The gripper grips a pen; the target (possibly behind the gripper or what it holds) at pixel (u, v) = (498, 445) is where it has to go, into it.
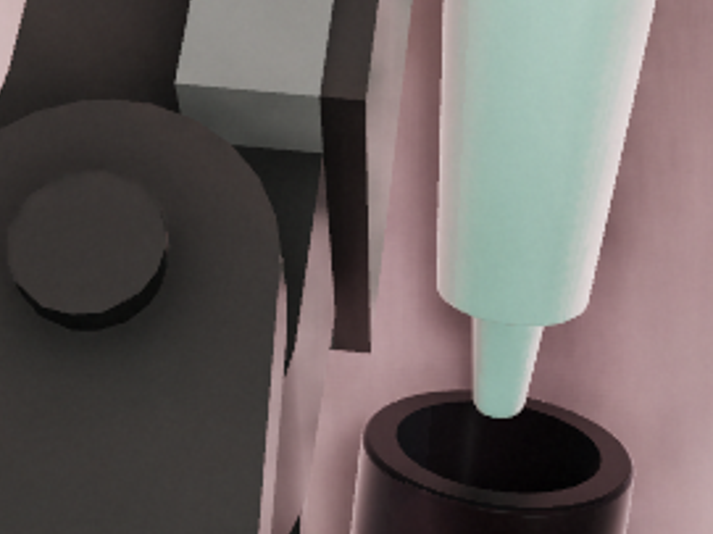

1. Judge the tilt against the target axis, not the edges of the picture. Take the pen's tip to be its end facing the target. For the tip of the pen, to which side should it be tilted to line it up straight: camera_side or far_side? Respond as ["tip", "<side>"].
["tip", "camera_side"]
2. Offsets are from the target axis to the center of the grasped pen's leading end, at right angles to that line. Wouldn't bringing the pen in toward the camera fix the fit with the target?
Yes
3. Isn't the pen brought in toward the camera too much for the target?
No
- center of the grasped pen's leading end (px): (497, 411)
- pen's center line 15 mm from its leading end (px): (525, 182)
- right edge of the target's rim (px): (601, 460)
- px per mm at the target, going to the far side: 7.2
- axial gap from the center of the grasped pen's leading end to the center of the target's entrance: 0.08 cm
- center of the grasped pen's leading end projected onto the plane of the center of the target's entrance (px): (495, 423)
